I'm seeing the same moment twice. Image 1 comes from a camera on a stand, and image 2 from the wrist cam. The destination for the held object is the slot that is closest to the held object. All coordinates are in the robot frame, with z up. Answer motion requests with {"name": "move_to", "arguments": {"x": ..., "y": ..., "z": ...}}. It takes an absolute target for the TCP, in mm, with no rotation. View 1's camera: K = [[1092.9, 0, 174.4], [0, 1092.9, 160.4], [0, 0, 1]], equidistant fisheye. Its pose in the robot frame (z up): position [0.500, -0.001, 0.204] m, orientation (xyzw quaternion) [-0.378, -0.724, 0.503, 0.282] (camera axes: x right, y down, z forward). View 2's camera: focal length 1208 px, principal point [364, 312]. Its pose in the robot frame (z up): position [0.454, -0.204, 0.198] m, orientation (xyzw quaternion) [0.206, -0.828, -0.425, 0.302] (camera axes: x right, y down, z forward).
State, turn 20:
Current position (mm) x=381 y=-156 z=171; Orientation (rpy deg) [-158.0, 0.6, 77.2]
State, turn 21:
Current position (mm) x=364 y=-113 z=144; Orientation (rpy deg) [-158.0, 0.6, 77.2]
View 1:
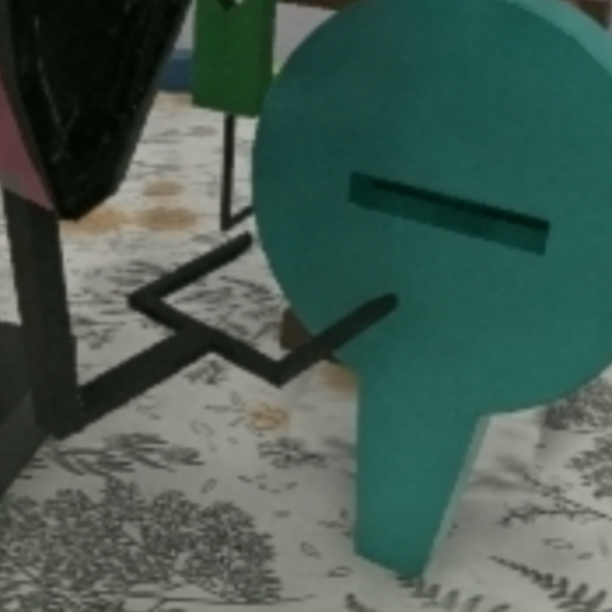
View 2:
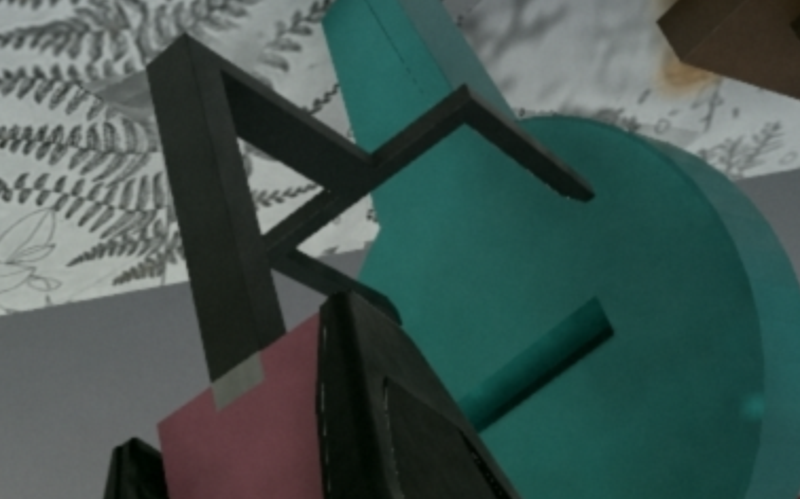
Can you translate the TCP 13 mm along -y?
{"name": "move_to", "arguments": {"x": 364, "y": -126, "z": 144}}
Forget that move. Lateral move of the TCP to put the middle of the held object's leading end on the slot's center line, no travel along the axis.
{"name": "move_to", "arguments": {"x": 364, "y": -91, "z": 156}}
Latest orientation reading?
[-158.0, 0.6, 77.2]
